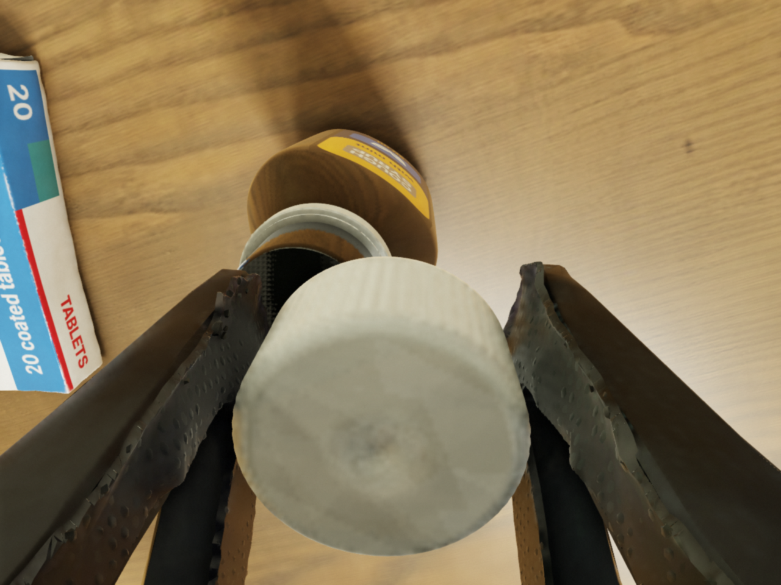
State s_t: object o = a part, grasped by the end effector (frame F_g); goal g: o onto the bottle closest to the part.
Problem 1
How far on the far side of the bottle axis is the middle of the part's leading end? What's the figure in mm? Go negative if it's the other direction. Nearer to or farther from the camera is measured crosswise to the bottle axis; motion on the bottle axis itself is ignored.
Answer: -7

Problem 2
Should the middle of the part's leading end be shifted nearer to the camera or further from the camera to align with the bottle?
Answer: Further

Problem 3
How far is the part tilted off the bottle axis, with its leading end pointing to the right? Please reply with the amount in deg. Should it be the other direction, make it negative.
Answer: -0.7

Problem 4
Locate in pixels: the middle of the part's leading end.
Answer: [386, 370]

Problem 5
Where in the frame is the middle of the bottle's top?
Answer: [299, 317]

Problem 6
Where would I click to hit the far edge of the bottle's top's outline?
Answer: [281, 379]

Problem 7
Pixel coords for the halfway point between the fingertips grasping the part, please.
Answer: [385, 300]

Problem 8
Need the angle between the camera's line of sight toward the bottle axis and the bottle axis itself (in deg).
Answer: 28.9

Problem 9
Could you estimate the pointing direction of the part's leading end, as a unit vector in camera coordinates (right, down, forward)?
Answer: [0.04, -0.39, 0.92]

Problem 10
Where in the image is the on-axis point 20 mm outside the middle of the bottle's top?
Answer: [264, 385]

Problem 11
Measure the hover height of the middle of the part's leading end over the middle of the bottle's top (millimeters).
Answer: 19

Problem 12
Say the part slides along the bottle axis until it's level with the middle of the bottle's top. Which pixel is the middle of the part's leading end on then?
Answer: [394, 307]

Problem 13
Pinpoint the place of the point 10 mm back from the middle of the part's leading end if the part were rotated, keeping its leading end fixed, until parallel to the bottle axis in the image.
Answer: [380, 419]
